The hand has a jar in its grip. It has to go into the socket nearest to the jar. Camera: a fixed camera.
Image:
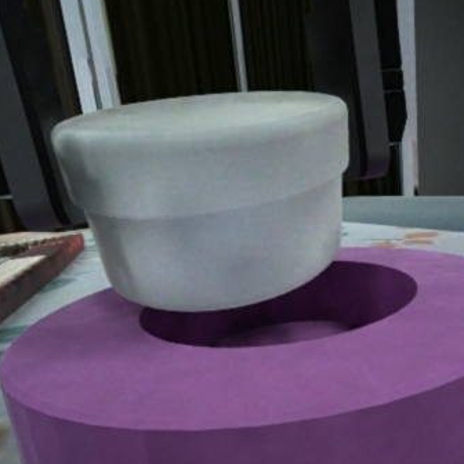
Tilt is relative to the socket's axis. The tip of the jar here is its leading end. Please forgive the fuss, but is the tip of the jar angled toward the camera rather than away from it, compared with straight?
No
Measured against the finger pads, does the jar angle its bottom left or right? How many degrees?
0 degrees
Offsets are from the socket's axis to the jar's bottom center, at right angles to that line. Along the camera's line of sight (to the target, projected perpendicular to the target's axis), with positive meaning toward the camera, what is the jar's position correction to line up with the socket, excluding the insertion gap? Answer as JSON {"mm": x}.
{"mm": 6.8}
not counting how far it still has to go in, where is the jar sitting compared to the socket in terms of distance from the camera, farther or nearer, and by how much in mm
farther, 6.8 mm
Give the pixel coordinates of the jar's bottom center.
[230, 249]
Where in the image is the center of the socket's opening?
[282, 291]
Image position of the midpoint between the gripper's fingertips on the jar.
[220, 182]
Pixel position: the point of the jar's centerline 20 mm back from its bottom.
[214, 160]
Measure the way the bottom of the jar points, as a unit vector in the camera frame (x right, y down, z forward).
[0.06, 0.88, 0.47]
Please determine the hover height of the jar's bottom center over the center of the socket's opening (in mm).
9.1
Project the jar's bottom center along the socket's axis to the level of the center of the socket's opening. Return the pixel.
[235, 289]
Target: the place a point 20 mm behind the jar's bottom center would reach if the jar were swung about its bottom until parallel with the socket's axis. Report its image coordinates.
[217, 157]
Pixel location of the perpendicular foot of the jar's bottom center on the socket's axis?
[277, 249]
